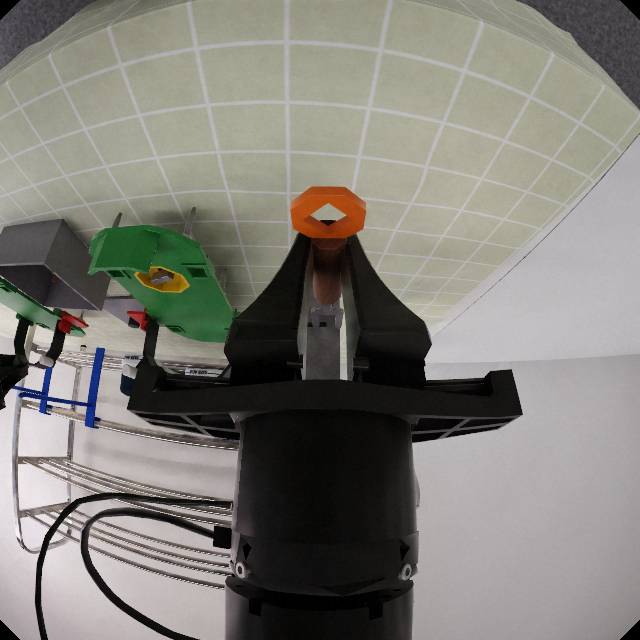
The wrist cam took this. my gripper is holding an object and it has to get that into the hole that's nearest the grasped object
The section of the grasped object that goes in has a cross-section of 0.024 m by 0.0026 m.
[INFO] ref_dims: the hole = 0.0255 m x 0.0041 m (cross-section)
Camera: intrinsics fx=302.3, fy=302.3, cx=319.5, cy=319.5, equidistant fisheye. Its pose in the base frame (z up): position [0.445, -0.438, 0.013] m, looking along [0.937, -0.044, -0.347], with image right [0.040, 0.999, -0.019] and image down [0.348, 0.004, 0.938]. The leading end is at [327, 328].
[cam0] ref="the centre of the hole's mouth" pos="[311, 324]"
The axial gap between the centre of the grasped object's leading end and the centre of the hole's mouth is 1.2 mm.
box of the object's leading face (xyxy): [314, 326, 340, 329]
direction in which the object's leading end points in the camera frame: [0.02, 0.33, 0.94]
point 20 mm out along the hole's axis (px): [310, 316]
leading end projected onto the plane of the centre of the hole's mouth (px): [327, 328]
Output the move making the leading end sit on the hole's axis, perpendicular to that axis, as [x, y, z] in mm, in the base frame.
[0.0, -13.6, -3.6]
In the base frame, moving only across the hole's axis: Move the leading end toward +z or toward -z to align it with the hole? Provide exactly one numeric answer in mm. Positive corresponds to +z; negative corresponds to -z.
-4
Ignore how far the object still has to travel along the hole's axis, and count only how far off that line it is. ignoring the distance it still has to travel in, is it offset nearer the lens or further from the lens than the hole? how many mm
nearer the lens, 5 mm
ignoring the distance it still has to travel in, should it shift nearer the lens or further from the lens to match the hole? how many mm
further from the lens, 5 mm
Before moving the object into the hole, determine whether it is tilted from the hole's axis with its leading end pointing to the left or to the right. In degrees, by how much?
left, 1°
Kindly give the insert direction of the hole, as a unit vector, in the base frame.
[1.00, 0.00, 0.00]
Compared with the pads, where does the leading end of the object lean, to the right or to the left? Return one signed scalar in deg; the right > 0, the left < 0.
+1
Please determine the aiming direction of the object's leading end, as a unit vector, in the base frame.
[1.00, -0.02, -0.01]
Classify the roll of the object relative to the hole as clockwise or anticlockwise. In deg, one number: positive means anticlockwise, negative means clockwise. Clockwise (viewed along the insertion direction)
0
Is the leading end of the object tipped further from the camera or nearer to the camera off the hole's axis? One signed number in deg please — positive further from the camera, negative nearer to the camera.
+1
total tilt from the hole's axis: 1°
